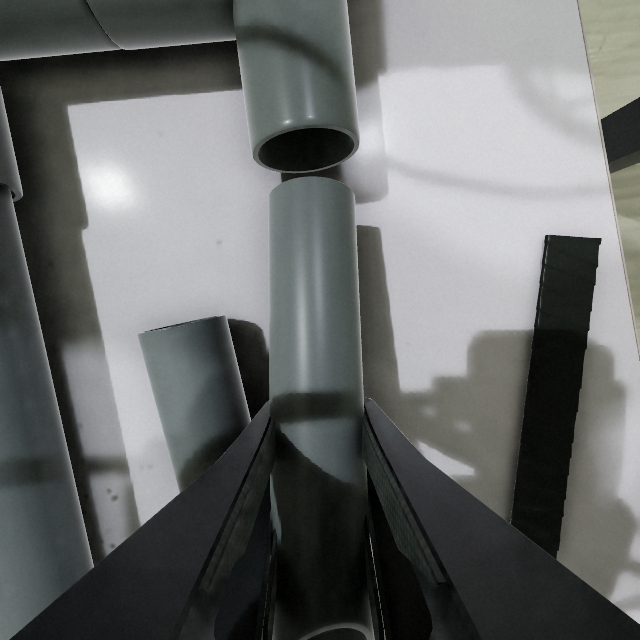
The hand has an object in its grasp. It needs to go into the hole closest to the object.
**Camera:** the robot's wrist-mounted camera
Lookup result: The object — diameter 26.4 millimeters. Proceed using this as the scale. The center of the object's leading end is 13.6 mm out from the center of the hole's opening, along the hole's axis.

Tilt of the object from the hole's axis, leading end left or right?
Right

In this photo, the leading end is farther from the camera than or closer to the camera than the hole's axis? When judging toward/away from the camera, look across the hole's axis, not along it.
Farther

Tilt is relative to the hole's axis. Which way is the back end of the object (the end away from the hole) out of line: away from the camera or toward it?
Toward it
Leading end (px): (311, 200)
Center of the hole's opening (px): (306, 152)
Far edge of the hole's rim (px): (308, 169)
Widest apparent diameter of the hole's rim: 94 px
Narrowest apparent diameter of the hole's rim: 41 px
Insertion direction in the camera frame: [-0.11, -0.99, -0.10]
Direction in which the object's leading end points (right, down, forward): [-0.03, -0.99, 0.13]
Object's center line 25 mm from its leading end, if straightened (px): (321, 282)
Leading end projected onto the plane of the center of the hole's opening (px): (306, 154)
